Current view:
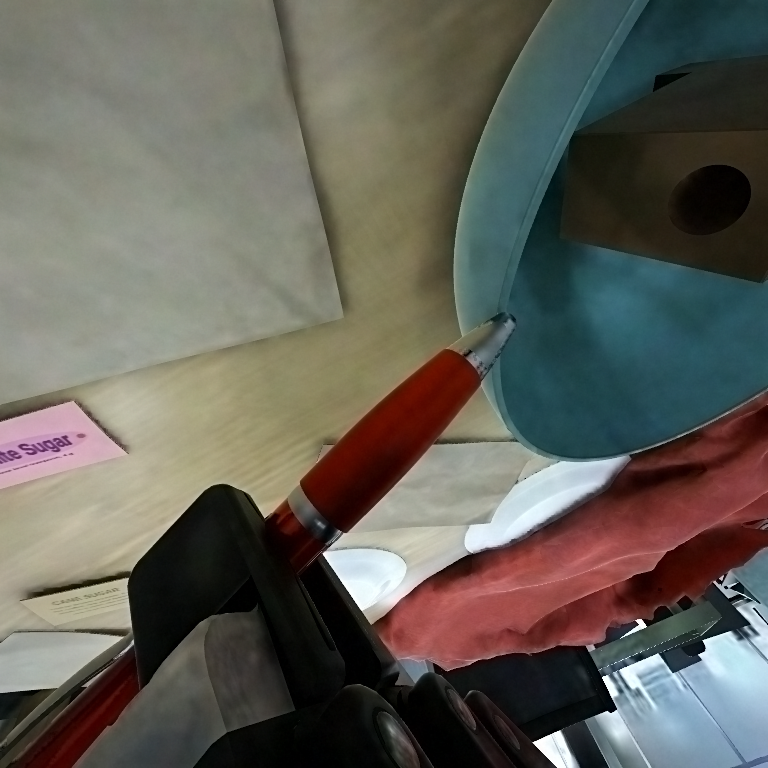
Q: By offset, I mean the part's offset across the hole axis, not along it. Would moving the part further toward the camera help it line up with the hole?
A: Yes
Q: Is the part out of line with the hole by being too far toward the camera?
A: No
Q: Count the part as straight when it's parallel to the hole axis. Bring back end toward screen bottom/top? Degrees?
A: Toward screen top, 12°
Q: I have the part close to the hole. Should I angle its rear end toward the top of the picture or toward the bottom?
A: Top
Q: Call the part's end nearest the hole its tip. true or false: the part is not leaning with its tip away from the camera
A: true
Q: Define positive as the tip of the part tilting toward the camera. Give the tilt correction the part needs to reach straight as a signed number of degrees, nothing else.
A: -3
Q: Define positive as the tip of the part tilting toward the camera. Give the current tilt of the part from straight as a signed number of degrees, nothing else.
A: 3
